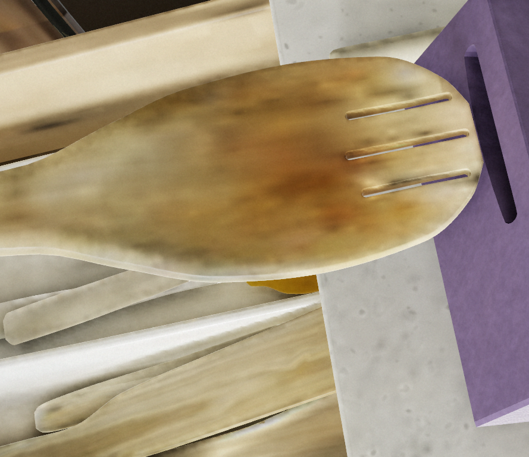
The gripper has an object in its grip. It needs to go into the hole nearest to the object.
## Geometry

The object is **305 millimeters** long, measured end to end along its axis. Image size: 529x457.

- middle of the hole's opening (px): (487, 134)
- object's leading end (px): (476, 133)
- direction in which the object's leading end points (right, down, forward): [0.99, -0.17, 0.01]
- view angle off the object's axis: 78°
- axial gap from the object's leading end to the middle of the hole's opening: 3.2 mm
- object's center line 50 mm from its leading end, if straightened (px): (283, 132)
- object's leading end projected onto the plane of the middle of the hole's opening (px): (487, 133)
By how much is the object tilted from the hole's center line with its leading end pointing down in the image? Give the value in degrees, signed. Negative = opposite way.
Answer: -10
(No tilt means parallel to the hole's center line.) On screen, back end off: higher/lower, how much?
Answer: Lower, 10°
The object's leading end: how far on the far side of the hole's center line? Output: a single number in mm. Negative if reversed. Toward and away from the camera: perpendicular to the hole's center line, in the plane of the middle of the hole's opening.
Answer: -0.2
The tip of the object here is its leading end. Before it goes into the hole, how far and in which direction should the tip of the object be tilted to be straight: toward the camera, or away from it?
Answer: 19° away from the camera
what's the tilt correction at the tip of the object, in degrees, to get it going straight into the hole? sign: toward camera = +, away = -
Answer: -19°
